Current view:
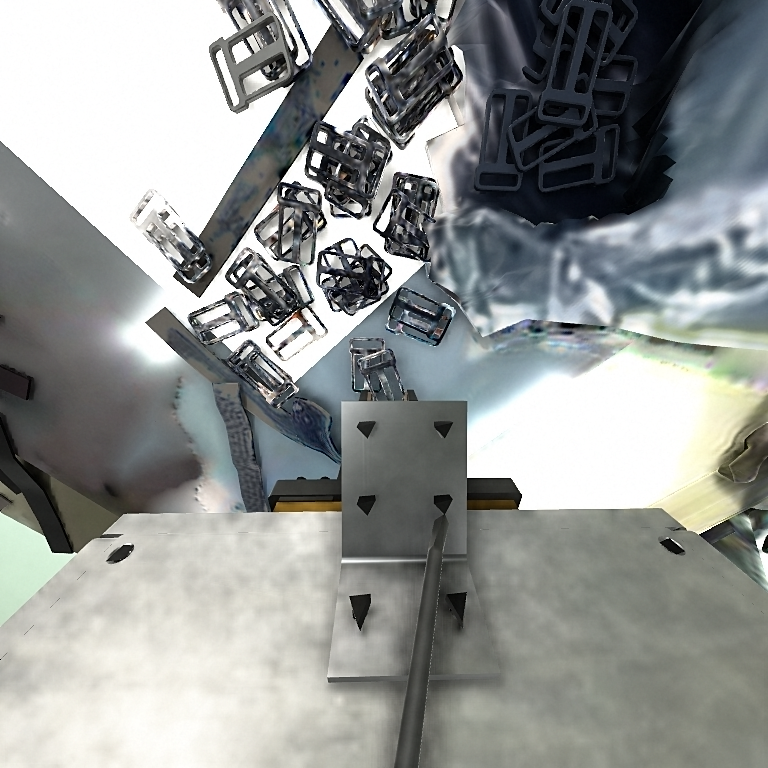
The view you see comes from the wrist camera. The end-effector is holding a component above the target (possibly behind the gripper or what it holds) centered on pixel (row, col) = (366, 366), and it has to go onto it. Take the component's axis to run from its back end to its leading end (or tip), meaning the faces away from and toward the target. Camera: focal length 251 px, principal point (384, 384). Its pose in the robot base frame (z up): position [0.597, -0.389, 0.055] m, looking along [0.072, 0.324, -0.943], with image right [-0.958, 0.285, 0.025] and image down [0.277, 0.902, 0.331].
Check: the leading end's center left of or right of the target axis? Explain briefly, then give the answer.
Leading end at (384, 381), target at (366, 366)
Gap along the axis ≈ 10.4 mm
Pushed straight on, it lands at (383, 375)
Its miss has a component of 17.1 px right
Scale that way ≈ 1.58 px/mm
Offset = 17.1 / 1.58 = 10.8 mm
So: right

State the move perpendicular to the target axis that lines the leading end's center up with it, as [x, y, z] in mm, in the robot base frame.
[8.4, -8.8, 0.0]

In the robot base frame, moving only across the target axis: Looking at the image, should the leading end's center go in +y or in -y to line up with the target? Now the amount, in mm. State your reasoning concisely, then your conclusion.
Move right ≈ -10.8 mm, along [-0.95, 0.32, 0.00]
Move away from the camera ≈ -5.7 mm, along [0.32, 0.95, 0.00]
y: -10.8 × 0.32 + -5.7 × 0.95 = -8.9 mm
So: 8.9 mm -y

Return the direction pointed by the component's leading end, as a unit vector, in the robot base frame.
[-0.01, -0.02, -1.00]

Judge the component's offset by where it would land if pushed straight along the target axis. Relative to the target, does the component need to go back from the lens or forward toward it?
Forward toward the lens, 5.7 mm.

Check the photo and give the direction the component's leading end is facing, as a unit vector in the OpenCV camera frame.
[-0.02, -0.36, 0.93]

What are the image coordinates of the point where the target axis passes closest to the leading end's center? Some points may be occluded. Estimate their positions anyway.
(366, 371)
